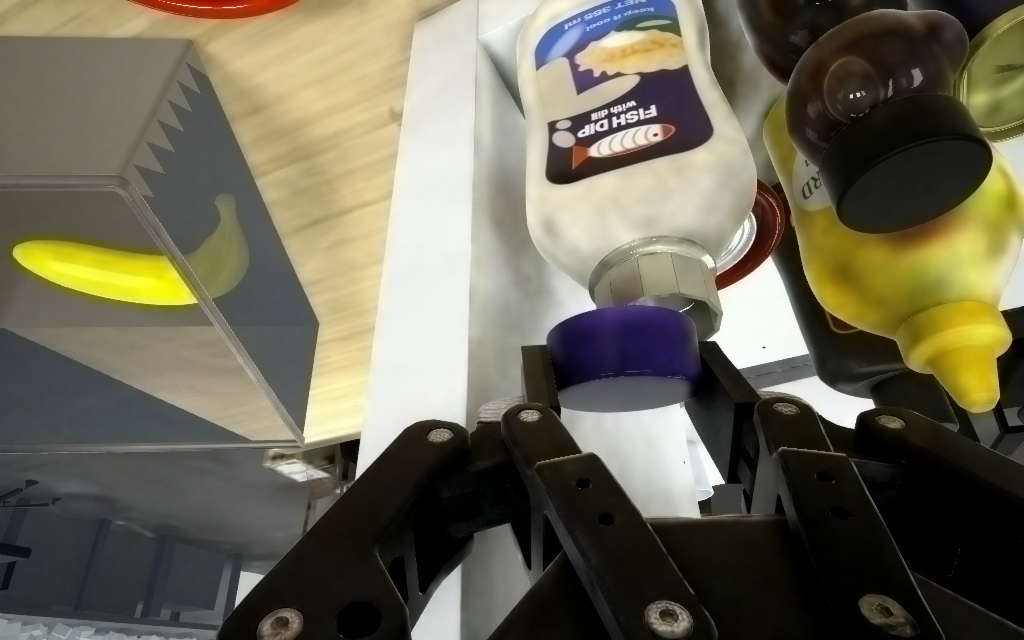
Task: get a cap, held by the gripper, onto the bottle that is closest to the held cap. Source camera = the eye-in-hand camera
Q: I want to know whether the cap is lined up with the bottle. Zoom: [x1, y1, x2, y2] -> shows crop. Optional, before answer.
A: [370, 130, 790, 550]
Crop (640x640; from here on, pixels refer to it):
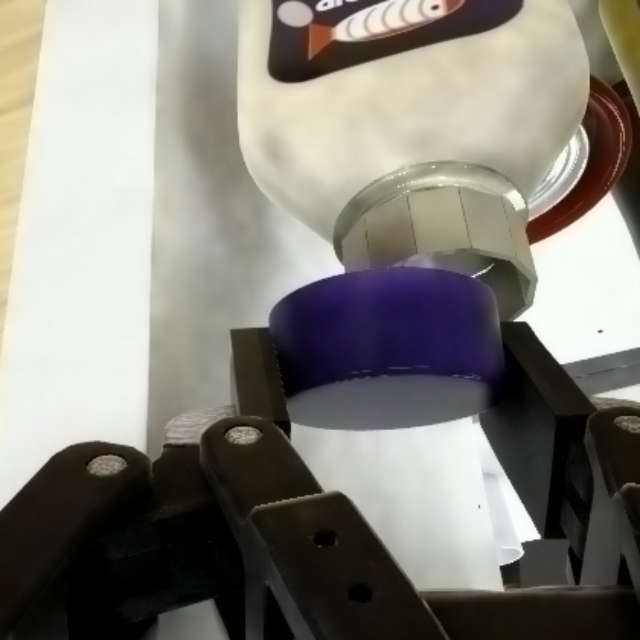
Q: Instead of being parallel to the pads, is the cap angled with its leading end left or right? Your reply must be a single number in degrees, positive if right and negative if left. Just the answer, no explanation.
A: 0
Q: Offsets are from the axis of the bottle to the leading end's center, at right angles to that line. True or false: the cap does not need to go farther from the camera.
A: False
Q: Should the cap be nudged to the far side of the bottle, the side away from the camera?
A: Yes
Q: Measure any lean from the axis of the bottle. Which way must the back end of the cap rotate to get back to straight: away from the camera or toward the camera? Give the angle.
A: Toward the camera, 12°
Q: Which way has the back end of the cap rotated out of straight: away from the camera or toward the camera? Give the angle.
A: Away from the camera, 12°
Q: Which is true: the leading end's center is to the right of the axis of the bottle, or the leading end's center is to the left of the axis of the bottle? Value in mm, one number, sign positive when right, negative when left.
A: -12
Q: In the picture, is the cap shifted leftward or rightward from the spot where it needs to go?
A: It's shifted leftward.
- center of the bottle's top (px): [441, 303]
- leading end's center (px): [378, 310]
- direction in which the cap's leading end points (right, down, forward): [-0.03, -0.93, 0.36]
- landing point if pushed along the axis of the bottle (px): [373, 274]
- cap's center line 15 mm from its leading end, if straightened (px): [389, 384]
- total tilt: 12°
